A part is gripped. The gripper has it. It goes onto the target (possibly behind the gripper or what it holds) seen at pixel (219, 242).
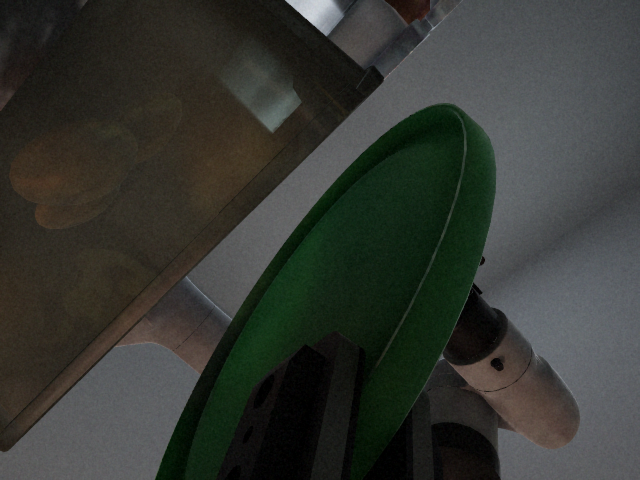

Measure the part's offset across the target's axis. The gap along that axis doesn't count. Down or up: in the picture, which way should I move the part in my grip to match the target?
down
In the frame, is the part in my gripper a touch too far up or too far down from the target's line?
up
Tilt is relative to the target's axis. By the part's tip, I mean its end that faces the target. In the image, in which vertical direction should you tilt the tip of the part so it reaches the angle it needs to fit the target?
Up
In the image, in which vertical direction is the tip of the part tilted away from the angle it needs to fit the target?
Down
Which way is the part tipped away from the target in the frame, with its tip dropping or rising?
dropping
